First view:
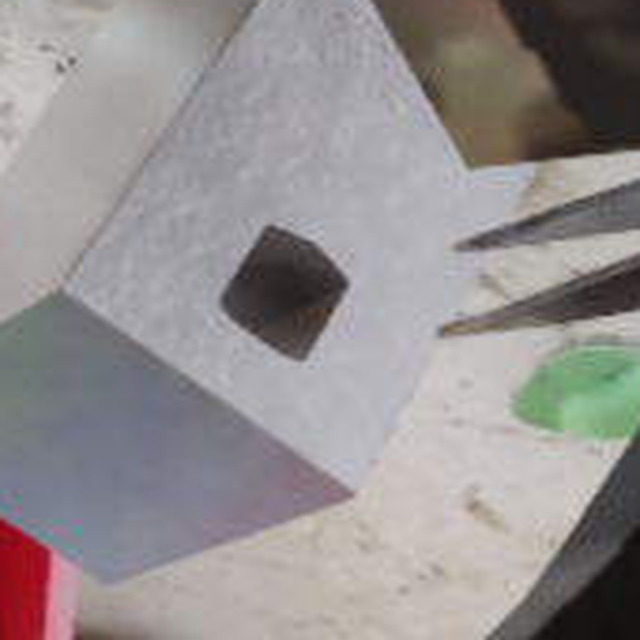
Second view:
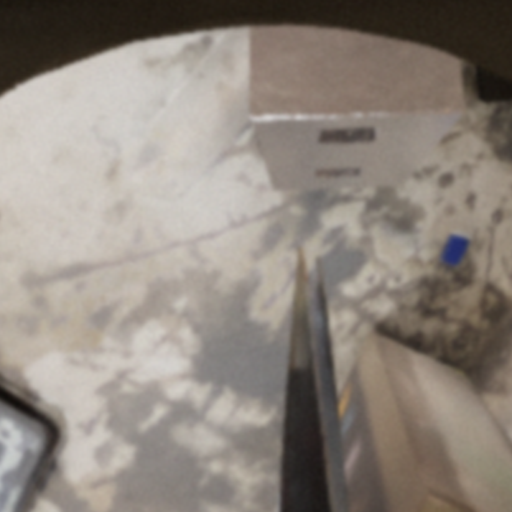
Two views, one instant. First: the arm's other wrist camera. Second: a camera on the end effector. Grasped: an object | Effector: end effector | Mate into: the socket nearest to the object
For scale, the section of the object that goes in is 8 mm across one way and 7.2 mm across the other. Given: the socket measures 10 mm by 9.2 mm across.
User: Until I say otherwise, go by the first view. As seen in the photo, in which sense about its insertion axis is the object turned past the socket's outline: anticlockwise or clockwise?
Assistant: anticlockwise
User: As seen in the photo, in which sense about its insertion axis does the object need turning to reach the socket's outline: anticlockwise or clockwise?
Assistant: clockwise
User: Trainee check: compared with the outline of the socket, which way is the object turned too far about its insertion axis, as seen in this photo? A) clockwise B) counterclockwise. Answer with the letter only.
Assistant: B
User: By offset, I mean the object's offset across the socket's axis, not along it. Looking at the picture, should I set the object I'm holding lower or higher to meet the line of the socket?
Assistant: higher
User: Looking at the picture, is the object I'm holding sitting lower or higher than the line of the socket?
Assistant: lower
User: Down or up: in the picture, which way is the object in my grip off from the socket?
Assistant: down
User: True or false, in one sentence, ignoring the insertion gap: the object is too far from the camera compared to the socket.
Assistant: True, it is too far from the camera.
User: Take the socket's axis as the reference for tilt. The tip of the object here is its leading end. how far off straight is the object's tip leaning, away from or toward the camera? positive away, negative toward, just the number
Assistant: +6.8°
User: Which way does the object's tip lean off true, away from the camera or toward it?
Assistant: Away
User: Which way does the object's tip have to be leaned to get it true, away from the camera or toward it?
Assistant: Toward
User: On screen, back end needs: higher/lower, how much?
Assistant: Higher, 4.4°
